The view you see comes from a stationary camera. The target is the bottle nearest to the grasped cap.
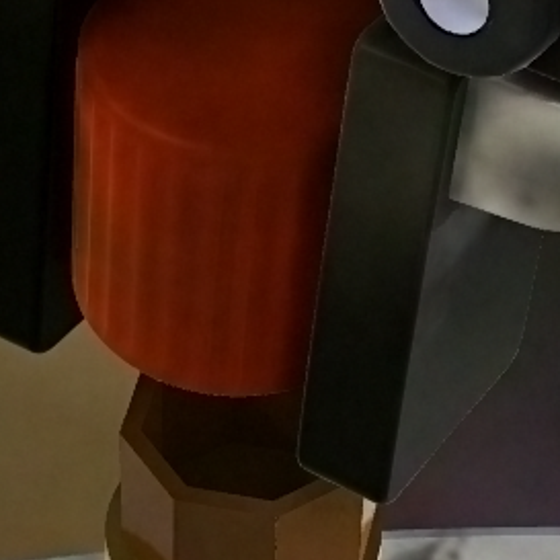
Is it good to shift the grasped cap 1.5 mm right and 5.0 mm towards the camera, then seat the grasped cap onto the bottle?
No. Swing the grasped cap's upper end 3 degrees away from the camera, pivoting on its lower end. Then make that move, and slide it straight on.
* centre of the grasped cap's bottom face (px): (234, 270)
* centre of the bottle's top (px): (252, 415)
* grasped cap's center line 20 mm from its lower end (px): (238, 62)
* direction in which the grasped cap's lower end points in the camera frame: [-0.08, 0.69, 0.72]
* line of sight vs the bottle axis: 42 degrees
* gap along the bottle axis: 9.5 mm
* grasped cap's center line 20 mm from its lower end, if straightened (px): (239, 52)
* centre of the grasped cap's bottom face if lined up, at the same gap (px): (254, 322)
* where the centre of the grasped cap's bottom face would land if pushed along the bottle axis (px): (232, 363)
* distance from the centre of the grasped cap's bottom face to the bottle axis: 5.2 mm
